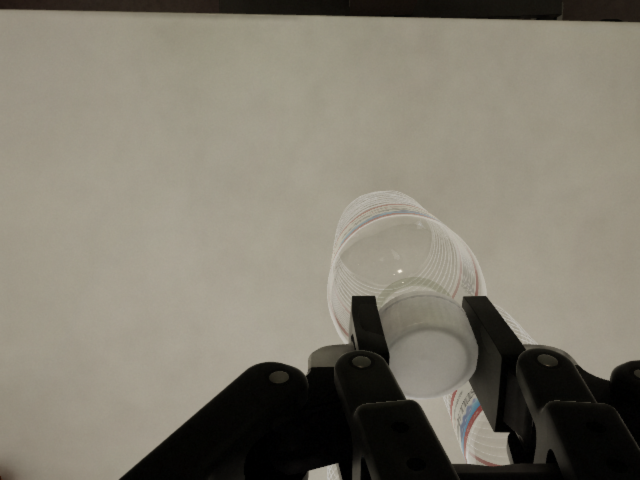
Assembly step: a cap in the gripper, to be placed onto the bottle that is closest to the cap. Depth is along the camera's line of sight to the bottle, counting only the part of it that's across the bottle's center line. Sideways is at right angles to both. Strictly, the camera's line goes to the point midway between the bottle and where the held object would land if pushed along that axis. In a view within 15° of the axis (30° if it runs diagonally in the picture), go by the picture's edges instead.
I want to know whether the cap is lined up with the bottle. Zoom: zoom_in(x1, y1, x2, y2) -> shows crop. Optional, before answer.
zoom_in(310, 200, 520, 410)
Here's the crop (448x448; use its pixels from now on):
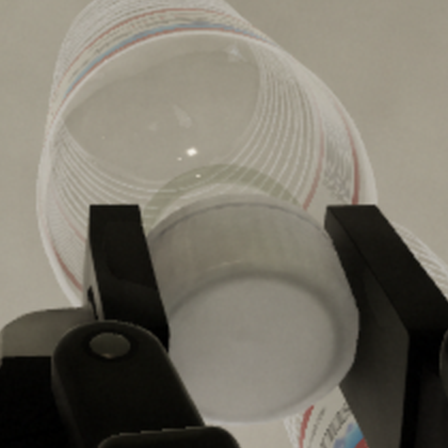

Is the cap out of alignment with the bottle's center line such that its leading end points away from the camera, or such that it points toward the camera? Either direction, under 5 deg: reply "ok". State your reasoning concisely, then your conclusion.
Leading end at [232, 279]
10 mm back along its center line: [245, 325]
If it were straight, that would be at [242, 305]
The difference has a component of 21.1 px away from the camera
At about 7.39 px/mm, that's 21.1 / 7.39 = 2.9 mm
Its tail end leans asin(2.9 / 10) = 17° that way, so its leading end points toward the camera
Answer: Toward

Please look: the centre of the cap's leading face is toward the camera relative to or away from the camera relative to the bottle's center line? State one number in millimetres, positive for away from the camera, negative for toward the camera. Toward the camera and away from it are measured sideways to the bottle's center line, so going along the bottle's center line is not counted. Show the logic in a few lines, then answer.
Leading end at [232, 279], bottle at [223, 255]
Gap along the axis ≈ 29.0 mm
Pushed straight on, it lands at [209, 220]
Its miss has a component of 37.8 px toward the camera
Scale that way ≈ 5.97 px/mm
Offset = 37.8 / 5.97 = 6.3 mm
Answer: -6.3
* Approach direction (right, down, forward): [0.05, -0.17, 0.98]
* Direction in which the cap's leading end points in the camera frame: [-0.01, -0.44, 0.90]
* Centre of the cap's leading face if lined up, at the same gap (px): [248, 320]
